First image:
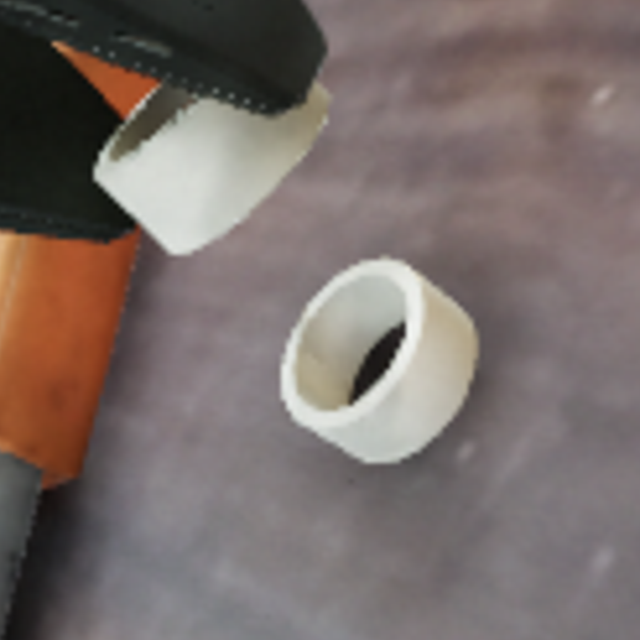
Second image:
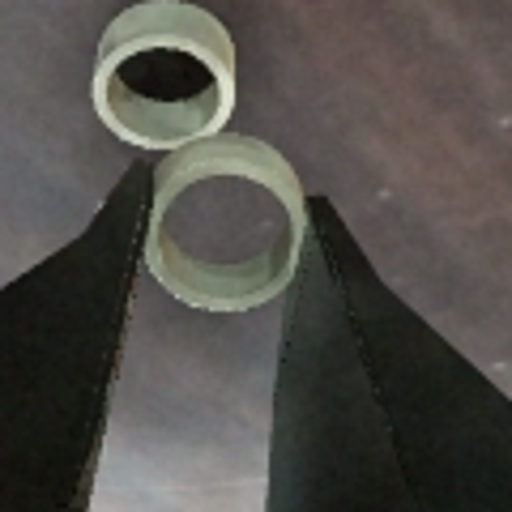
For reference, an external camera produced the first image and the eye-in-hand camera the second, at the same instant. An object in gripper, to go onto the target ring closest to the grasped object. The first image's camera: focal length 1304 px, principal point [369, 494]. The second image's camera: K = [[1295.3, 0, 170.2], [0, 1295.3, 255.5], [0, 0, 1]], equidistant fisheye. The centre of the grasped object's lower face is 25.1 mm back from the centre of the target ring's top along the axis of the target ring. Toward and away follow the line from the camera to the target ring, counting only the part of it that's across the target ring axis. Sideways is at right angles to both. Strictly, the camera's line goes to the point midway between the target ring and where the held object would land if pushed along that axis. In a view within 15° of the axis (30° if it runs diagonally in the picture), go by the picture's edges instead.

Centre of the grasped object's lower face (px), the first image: [248, 173]
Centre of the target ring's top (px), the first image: [348, 341]
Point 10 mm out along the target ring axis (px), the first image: [287, 300]
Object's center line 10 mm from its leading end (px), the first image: [174, 95]
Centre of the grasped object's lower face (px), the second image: [224, 207]
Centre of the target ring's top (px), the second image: [163, 95]
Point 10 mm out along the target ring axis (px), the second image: [160, 135]
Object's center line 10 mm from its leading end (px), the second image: [225, 237]
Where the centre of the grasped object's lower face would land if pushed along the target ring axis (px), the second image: [226, 97]
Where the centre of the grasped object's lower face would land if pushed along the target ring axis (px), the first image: [412, 297]

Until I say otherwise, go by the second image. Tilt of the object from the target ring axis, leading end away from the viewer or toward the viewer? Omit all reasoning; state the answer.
Away

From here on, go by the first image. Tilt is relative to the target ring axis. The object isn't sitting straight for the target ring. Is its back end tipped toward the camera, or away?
Away

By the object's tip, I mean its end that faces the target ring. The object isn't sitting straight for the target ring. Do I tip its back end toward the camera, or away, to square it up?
Toward
